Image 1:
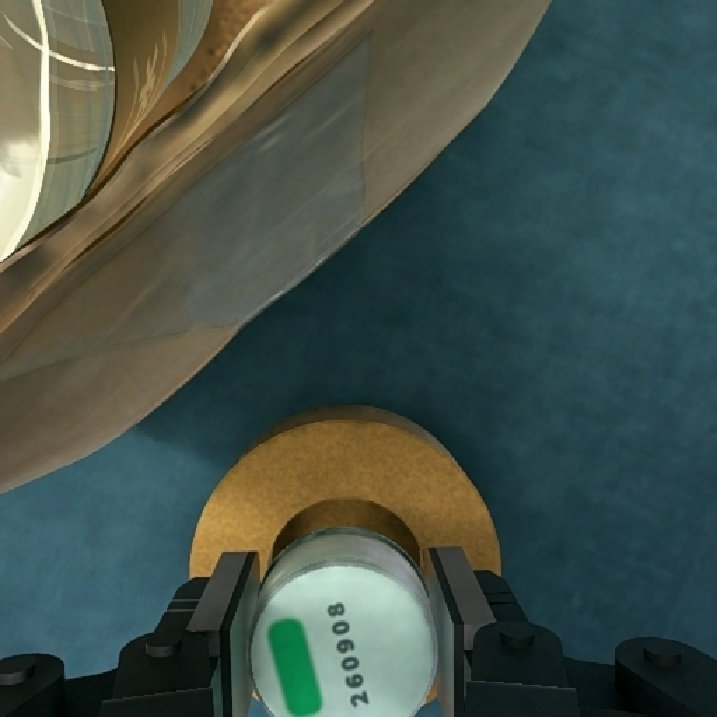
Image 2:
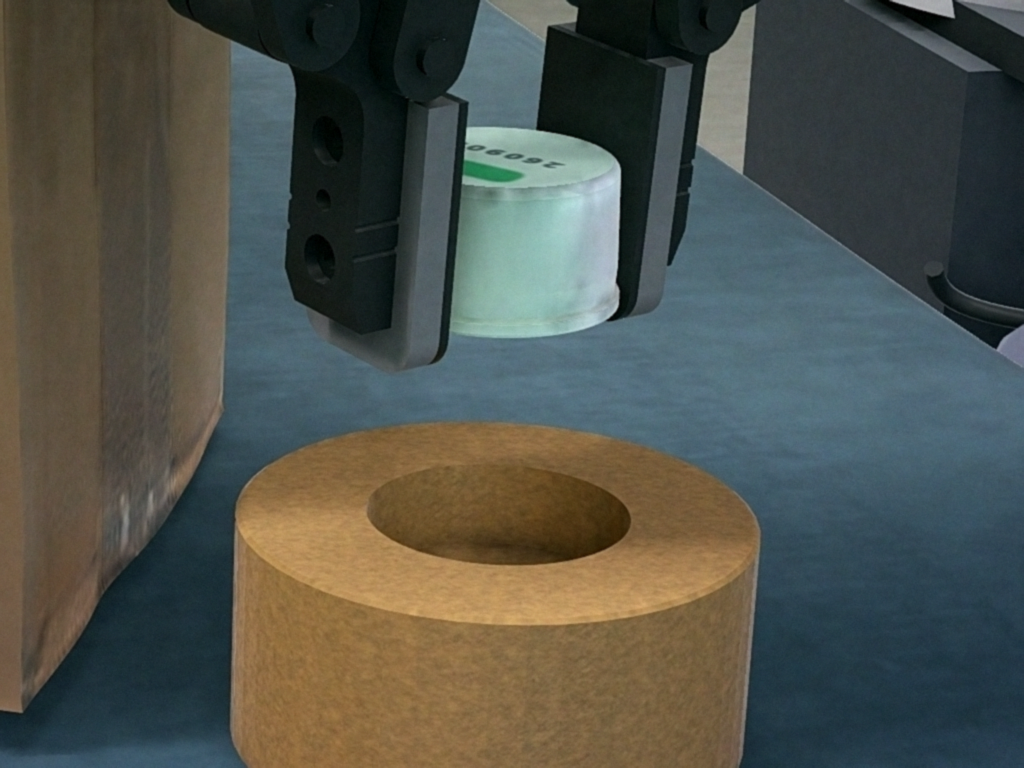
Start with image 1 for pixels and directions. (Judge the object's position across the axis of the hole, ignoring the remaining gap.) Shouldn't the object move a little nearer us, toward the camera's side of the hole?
No
